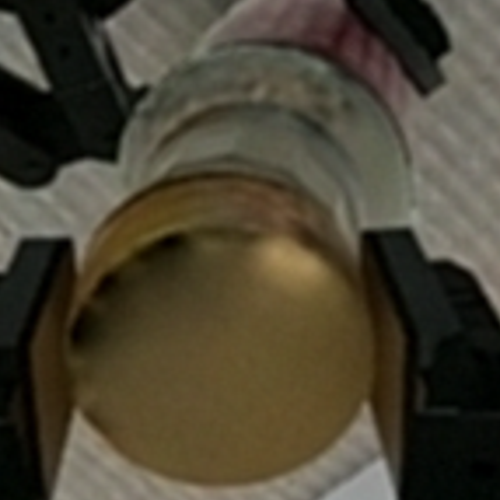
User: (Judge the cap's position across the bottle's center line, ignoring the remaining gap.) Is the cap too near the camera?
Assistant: No

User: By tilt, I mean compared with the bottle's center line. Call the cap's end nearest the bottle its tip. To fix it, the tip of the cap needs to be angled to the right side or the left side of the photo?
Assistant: It needs to be angled to the right side.

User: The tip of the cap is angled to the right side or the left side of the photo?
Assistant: It is angled to the left side.

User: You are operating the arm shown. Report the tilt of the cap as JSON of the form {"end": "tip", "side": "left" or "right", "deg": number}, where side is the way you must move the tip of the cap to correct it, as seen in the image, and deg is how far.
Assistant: {"end": "tip", "side": "right", "deg": 10}

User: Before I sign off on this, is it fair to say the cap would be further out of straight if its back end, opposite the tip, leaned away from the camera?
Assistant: Yes

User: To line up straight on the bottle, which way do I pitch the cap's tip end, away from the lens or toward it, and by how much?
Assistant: Away from the lens, 3°
